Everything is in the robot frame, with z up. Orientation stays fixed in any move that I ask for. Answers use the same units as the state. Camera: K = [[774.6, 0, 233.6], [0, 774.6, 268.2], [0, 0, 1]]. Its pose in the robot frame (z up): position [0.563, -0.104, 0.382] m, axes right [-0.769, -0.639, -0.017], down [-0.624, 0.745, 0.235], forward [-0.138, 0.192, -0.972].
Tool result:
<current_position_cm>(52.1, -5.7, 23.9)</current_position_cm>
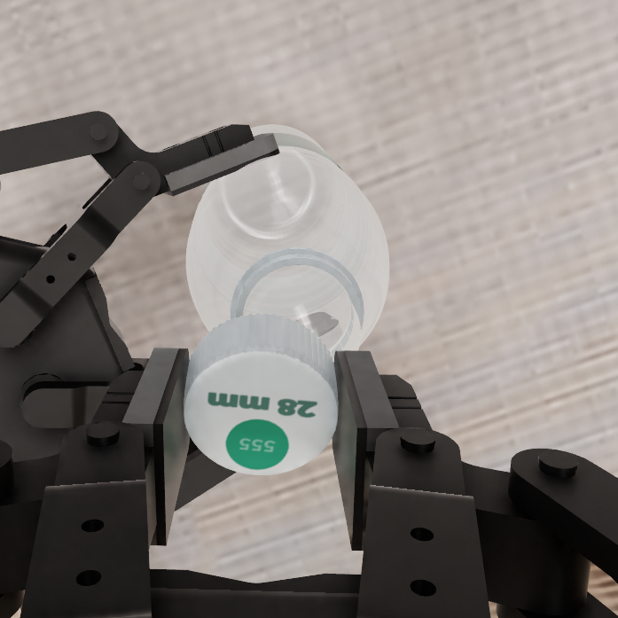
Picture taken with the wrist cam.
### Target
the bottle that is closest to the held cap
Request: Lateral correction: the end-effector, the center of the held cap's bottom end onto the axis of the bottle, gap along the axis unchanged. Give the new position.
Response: (51.8, -6.7, 23.9)
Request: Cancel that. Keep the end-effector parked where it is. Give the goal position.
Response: (52.1, -5.7, 23.9)
